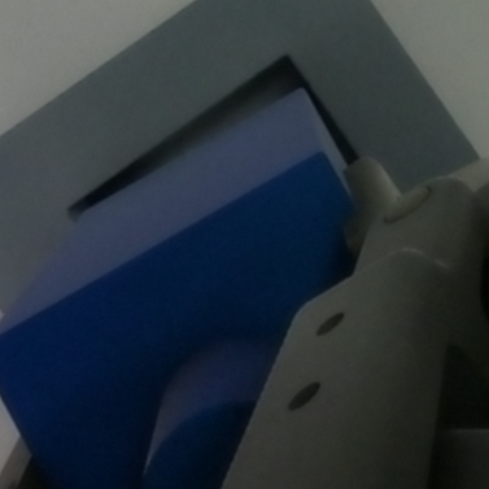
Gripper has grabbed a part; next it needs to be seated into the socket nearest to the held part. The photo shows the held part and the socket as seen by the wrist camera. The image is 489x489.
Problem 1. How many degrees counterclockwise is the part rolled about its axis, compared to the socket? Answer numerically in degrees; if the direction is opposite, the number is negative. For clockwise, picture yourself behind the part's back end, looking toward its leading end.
-6
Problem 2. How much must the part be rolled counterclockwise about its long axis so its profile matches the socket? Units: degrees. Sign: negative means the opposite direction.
6
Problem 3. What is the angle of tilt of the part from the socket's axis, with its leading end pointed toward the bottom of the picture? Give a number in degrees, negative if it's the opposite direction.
-1
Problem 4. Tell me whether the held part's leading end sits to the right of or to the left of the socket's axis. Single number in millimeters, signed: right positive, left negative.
0.2
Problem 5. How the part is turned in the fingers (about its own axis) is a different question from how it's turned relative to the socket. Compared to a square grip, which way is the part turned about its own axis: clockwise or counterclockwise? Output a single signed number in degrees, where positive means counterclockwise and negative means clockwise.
-6
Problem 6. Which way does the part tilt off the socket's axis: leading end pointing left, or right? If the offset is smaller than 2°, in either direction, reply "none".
none
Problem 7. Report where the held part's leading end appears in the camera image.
[254, 260]
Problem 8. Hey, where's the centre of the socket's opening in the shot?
[253, 242]
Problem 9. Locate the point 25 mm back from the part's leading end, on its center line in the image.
[252, 303]
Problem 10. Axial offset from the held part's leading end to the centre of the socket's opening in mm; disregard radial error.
Can't tell exactly when looking along the axis: probably 0 to 18 mm. A look from the side would help.
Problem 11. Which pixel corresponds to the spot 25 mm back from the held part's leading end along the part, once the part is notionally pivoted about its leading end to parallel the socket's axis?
[254, 300]
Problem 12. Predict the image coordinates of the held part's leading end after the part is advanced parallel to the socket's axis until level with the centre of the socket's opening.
[254, 241]
